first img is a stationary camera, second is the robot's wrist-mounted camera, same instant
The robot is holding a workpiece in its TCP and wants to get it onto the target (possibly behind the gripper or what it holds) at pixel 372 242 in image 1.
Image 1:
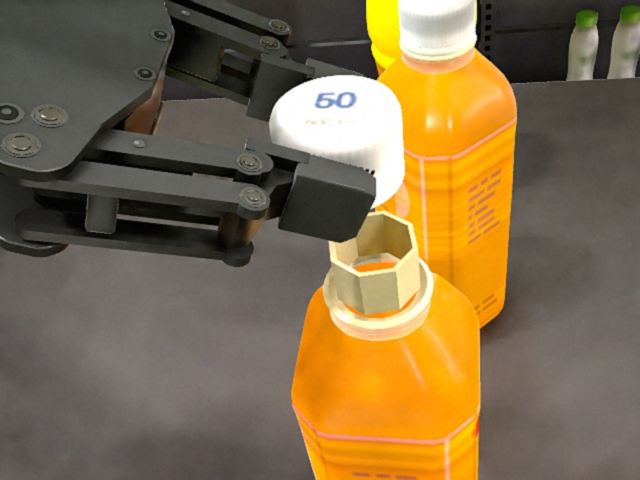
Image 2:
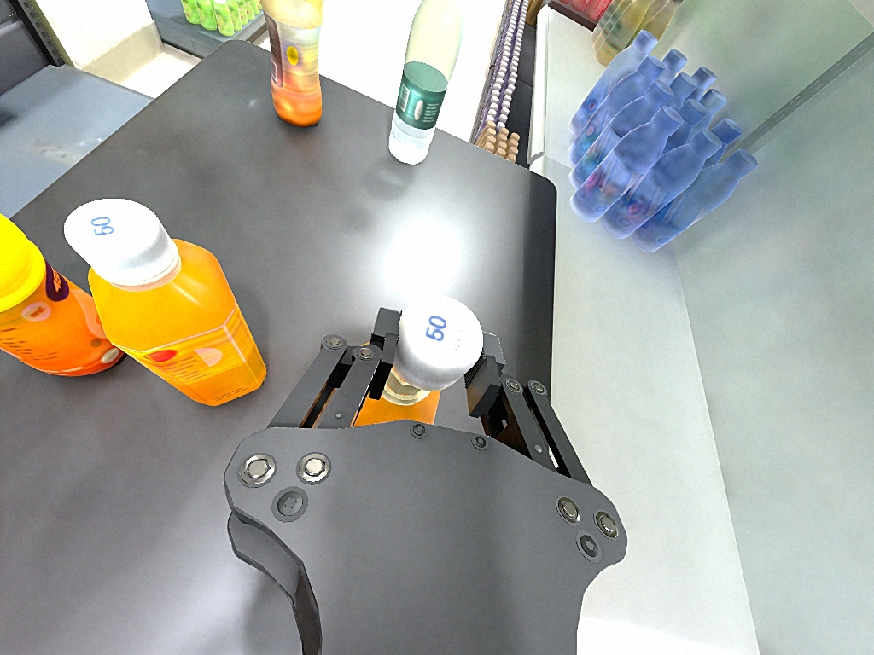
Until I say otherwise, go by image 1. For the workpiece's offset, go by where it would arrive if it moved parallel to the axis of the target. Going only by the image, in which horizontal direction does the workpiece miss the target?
Leftward
